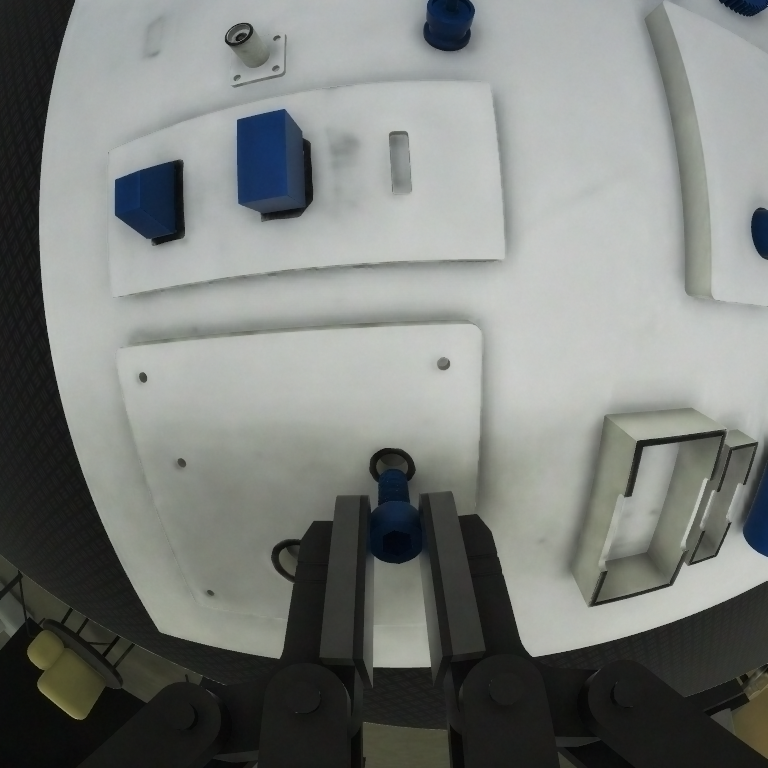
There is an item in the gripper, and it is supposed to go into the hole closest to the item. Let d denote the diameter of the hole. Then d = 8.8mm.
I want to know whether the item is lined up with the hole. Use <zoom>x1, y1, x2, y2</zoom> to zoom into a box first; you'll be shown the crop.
<zoom>320, 420, 470, 570</zoom>
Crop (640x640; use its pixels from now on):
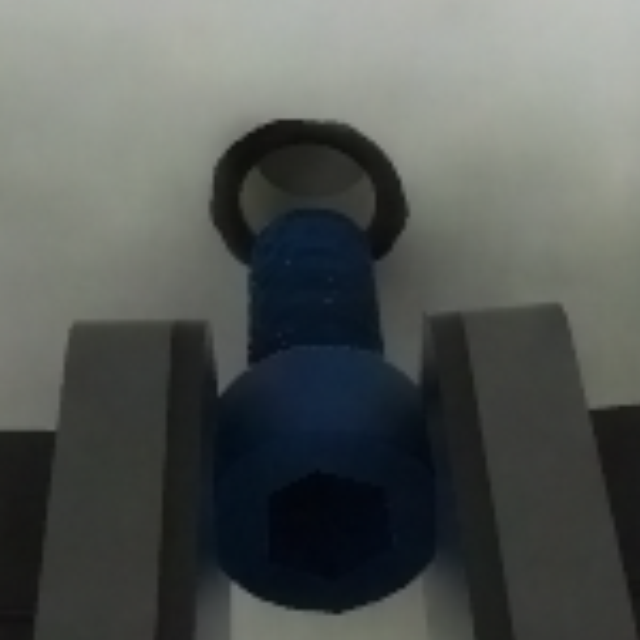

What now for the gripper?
Swing the item's rear end 4° left, pivoting on its leading end. Move the item 2.7 mm toward the camera. Then slide it straight in.
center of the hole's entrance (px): (307, 204)
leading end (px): (310, 257)
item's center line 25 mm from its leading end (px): (323, 492)
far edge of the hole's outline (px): (303, 262)
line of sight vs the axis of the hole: 29°
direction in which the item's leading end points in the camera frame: [-0.01, -0.26, 0.97]
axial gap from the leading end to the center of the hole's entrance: 2.2 mm
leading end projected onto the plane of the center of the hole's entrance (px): (311, 240)
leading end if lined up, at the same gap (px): (306, 220)
